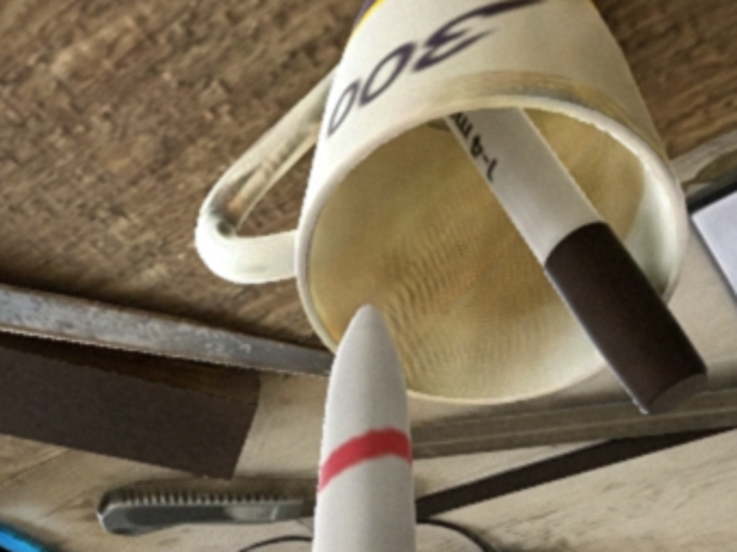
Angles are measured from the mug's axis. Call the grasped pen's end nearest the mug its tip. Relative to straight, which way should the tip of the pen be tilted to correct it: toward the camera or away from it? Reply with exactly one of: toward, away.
toward
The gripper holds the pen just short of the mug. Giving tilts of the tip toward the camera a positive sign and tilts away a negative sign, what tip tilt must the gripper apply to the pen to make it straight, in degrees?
+5°
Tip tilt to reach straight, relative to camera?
5° toward the camera.
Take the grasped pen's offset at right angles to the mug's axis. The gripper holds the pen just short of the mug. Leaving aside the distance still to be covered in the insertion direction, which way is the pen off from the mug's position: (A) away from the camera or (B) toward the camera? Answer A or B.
B
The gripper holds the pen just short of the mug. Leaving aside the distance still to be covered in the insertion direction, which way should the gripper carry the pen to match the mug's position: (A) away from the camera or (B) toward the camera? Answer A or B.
A
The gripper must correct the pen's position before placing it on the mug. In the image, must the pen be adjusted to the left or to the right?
To the right
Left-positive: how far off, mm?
25 mm
